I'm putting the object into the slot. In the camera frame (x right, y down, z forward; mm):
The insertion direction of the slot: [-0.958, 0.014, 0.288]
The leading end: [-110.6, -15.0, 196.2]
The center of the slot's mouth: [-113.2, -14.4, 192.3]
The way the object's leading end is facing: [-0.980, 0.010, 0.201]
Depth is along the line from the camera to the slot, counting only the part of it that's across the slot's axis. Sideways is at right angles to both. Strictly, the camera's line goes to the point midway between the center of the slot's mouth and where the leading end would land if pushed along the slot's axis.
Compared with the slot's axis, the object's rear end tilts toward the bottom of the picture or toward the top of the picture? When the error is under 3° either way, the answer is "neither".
neither
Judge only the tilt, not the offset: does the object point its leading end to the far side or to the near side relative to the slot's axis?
Near side
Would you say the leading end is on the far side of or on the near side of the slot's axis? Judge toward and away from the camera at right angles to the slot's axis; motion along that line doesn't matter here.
Far side
